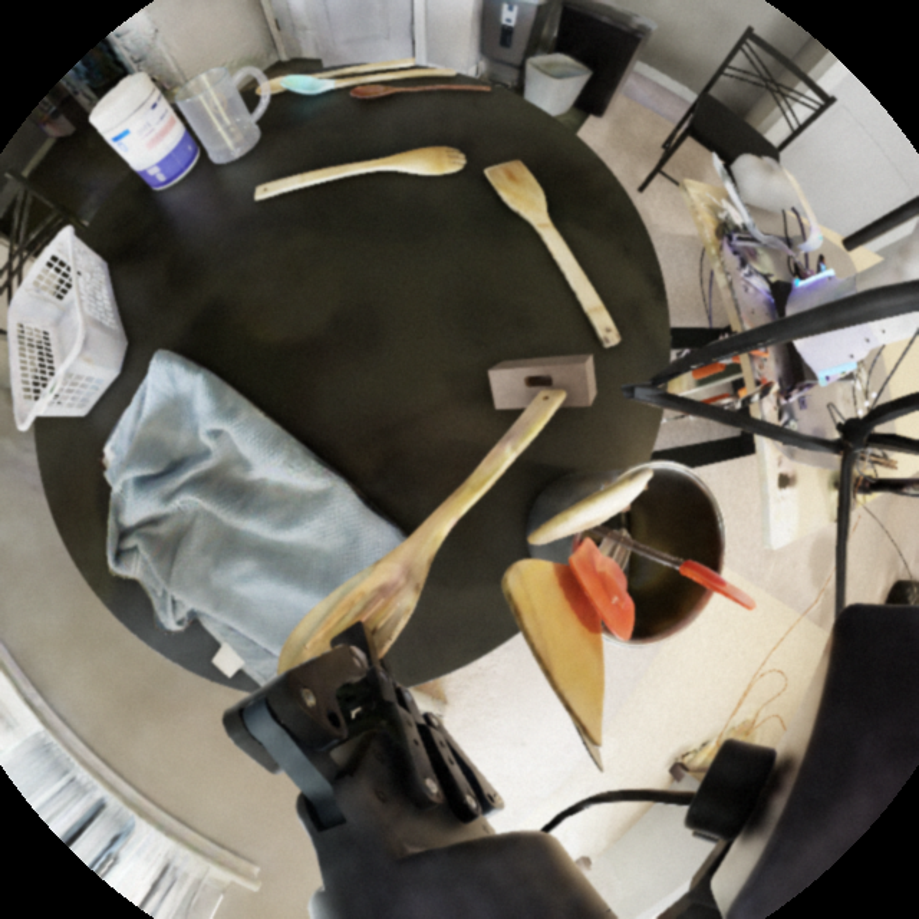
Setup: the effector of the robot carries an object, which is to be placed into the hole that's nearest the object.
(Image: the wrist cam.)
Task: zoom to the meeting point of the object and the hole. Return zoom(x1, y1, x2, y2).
zoom(520, 310, 670, 460)
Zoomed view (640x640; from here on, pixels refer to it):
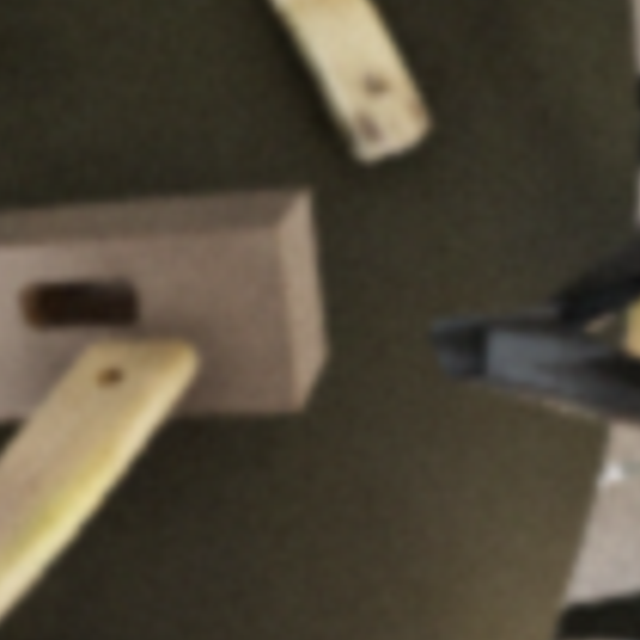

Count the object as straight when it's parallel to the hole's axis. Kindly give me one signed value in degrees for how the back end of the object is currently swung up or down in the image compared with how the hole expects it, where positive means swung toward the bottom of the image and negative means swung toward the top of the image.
+12°

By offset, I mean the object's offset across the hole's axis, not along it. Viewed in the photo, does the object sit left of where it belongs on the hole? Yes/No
No

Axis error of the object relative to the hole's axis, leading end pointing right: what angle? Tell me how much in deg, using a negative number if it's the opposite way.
8

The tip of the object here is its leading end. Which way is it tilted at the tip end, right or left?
right

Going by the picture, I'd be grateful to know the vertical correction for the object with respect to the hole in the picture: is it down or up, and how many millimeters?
Up, 6.2 mm

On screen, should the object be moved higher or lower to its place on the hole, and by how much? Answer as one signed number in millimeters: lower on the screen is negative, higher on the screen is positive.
+6.2 mm

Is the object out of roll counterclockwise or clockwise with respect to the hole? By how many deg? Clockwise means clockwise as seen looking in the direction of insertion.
counterclockwise, 1 deg
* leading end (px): (148, 353)
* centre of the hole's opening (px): (78, 304)
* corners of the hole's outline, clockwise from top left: (16, 285), (135, 277), (142, 324), (23, 330)
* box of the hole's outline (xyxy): [16, 277, 142, 330]
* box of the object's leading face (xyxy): [99, 338, 198, 367]
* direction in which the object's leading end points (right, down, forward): [0.57, -0.58, 0.58]
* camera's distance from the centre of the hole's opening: 34.8 cm
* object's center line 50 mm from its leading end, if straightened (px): (78, 435)
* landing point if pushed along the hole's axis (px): (153, 347)
